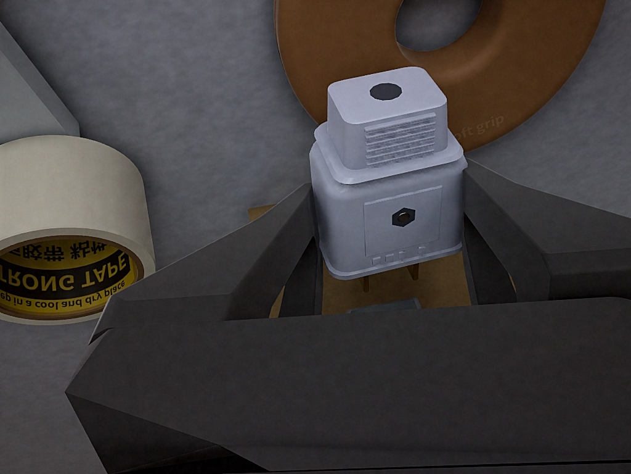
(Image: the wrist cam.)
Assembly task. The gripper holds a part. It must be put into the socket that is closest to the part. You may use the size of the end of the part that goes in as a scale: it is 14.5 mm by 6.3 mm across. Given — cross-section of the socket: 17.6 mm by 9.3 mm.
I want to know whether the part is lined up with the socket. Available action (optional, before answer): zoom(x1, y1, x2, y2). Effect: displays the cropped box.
zoom(250, 130, 570, 450)
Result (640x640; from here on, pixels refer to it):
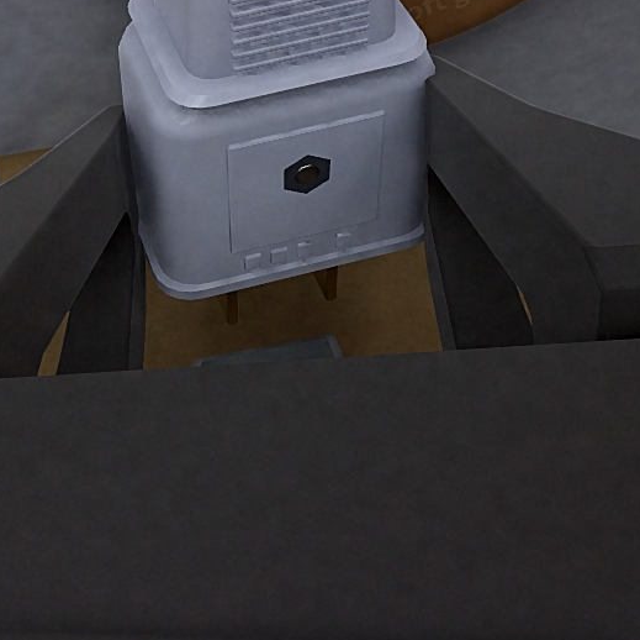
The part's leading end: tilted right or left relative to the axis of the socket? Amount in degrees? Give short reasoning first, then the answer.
Leading end at [275, 296]
30 mm back along its center line: [273, 114]
If it were straight, that would be at [276, 110]
The difference has a component of 3.3 px left
At about 8.93 px/mm, that's 3.3 / 8.93 = 0.4 mm
Its rear end leans asin(0.4 / 30) = 1° that way, so its leading end points right
Answer: Right, 1°
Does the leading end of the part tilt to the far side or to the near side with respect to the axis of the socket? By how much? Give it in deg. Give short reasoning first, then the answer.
If it were straight, the part would be seen about 44° from end-on
It's seen about 43° from end-on
Its rear end leans 44 - 43 = 1° to the near side, so its leading end points to the far side
Answer: Far side, 1°
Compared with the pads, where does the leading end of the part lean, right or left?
Left
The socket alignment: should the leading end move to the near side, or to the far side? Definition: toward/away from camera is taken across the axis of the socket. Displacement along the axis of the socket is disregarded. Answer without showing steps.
Near side
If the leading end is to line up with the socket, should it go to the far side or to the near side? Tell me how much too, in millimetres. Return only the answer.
Near side, 3.2 mm
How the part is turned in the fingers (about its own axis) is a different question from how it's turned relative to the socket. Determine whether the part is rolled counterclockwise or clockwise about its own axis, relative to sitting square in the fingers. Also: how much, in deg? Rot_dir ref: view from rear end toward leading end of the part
Counterclockwise, 16°
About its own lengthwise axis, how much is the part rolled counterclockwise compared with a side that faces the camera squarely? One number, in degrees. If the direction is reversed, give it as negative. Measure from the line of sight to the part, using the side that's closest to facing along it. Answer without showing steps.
18
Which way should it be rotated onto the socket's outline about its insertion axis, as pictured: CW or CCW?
CW
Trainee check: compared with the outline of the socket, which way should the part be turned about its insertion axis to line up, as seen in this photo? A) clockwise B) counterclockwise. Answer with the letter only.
A
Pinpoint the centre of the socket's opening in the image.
[273, 375]
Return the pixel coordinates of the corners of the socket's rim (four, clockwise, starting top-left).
[200, 361], [327, 338], [348, 389], [216, 414]
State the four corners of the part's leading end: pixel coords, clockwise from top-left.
[214, 292], [320, 266], [337, 300], [228, 327]
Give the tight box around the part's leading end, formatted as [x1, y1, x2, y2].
[214, 266, 337, 327]
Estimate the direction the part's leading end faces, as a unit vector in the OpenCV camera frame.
[0.08, 0.72, 0.68]
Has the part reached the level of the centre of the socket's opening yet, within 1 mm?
No
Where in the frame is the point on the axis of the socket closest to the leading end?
[273, 314]
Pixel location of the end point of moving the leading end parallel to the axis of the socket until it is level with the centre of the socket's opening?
[274, 357]
